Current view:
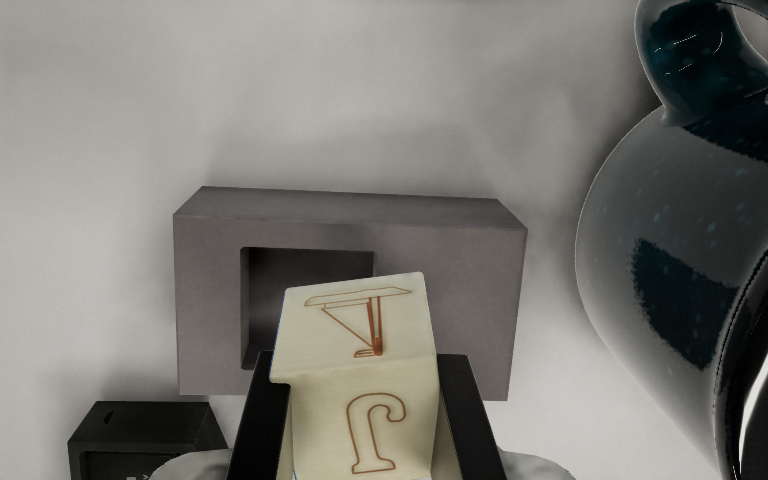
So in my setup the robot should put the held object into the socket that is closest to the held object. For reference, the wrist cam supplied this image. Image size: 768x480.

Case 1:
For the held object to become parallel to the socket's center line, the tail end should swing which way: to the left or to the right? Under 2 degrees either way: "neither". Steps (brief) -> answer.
Leading end at (362, 333)
20 mm back along its center line: (363, 394)
If it were straight, that would be at (365, 376)
The difference has a component of 1.8 px to the left
At about 5.12 px/mm, that's 1.8 / 5.12 = 0.4 mm
Its tail end leans asin(0.4 / 20) = 1° that way, so its leading end points to the right
Answer: neither
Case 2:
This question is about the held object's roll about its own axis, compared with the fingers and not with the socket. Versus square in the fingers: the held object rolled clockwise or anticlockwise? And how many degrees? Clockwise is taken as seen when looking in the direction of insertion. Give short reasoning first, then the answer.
Across its leading end, its midline runs from (297, 341) to (429, 325)
Square in the fingers, that would run from (295, 332) to (429, 335)
So it's rolled about 10° anticlockwise
Answer: Anticlockwise, 10 degrees
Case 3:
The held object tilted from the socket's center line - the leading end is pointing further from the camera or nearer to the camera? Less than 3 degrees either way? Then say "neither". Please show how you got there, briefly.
Leading end at (362, 333)
20 mm back along its center line: (363, 394)
If it were straight, that would be at (365, 376)
The difference has a component of 19.2 px further from the camera
At about 4.62 px/mm, that's 19.2 / 4.62 = 4.2 mm
Its tail end leans asin(4.2 / 20) = 12° that way, so its leading end points nearer to the camera
Answer: Nearer
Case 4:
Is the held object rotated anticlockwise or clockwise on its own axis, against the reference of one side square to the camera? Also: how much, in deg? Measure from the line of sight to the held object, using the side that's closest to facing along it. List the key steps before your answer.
Across its leading end, its midline runs from (297, 341) to (429, 325)
Square to the camera, that would run from (295, 334) to (429, 333)
So it's rolled about 8° anticlockwise
Answer: Anticlockwise, 8 degrees
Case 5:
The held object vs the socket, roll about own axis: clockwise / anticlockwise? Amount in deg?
Anticlockwise, 11 degrees
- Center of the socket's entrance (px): (307, 312)
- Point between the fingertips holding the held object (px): (362, 391)
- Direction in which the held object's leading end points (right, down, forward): [-0.03, -0.47, 0.88]
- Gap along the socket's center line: 14.1 mm
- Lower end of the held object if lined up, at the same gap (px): (304, 336)
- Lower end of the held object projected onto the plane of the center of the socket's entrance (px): (361, 310)
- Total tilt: 12 degrees
